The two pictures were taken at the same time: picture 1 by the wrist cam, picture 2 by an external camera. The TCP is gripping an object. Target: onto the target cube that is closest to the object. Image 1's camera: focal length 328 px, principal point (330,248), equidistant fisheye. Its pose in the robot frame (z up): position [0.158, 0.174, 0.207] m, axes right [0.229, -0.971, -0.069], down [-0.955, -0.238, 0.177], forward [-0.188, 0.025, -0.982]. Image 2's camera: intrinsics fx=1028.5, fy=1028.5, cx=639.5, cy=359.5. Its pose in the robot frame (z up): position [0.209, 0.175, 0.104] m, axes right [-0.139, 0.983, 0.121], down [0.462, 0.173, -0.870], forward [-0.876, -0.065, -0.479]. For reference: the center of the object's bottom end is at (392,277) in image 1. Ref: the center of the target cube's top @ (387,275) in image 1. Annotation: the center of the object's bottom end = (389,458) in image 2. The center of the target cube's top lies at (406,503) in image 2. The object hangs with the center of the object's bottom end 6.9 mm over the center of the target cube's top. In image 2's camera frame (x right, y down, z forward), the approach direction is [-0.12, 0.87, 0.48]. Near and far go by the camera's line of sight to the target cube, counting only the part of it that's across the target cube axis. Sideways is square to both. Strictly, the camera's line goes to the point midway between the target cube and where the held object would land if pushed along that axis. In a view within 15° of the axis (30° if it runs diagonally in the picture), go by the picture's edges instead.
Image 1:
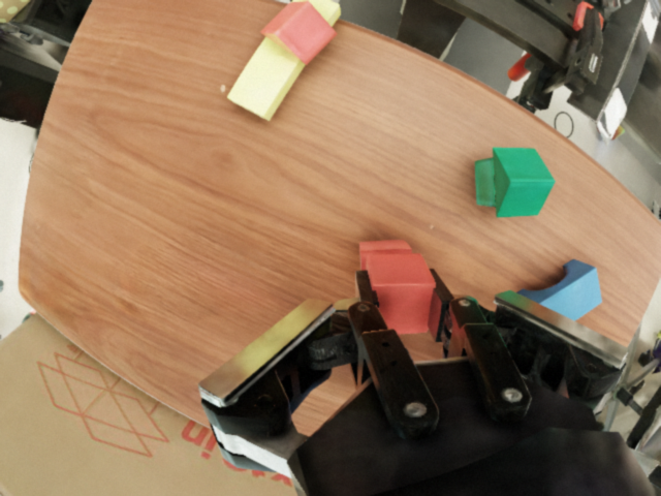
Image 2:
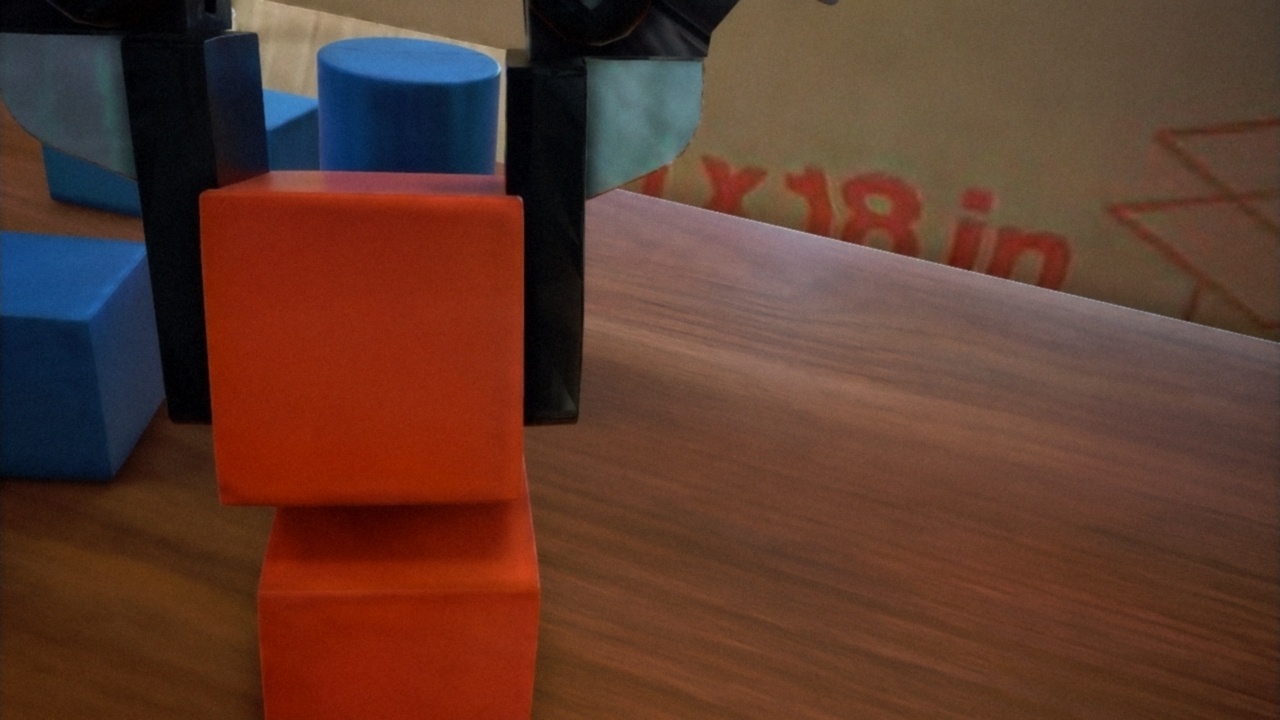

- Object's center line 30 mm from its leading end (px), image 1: (402,310)
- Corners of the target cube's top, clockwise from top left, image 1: (360,250), (412,247), (413,298), (363,302)
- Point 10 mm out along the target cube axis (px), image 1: (389,280)
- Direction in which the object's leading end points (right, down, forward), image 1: [0.00, -0.43, 0.90]
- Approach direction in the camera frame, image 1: [0.07, -0.18, 0.98]
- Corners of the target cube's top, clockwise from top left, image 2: (291,431), (523,433), (543,589), (253,595)
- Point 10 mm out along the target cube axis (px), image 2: (407,431)
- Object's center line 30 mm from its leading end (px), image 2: (382,184)
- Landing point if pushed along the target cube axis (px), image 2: (389,507)
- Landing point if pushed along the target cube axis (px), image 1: (390,273)
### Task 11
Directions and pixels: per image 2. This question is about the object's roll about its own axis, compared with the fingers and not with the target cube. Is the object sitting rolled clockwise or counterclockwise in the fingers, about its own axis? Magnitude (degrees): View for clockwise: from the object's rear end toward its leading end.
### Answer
0°
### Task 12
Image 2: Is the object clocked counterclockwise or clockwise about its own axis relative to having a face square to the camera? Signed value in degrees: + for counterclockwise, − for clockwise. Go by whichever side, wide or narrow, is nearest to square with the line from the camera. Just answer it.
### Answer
-7
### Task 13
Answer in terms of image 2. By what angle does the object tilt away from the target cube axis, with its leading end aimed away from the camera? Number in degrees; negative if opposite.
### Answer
-16
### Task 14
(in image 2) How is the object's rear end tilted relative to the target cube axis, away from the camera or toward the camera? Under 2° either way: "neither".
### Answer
Away
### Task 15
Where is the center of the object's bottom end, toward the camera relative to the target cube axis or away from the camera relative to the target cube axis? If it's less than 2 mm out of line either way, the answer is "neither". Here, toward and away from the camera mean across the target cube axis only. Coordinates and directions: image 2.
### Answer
neither
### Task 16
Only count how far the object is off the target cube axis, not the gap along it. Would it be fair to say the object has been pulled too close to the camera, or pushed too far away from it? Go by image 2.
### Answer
pulled
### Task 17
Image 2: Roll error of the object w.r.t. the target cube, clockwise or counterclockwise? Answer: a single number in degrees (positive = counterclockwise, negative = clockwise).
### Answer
-4
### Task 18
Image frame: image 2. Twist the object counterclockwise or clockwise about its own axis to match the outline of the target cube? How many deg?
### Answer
Counterclockwise, 4°
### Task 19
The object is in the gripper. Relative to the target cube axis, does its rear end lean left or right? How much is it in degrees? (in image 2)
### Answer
Left, 2°
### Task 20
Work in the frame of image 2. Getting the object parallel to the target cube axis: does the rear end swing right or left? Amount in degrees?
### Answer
Right, 2°
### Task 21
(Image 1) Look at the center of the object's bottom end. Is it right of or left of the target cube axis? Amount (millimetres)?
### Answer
Right, 2 mm
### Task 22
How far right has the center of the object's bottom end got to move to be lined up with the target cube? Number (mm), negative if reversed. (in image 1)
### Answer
-2
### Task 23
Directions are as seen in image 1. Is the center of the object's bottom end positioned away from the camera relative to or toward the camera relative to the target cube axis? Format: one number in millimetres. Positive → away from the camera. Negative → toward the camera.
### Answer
0
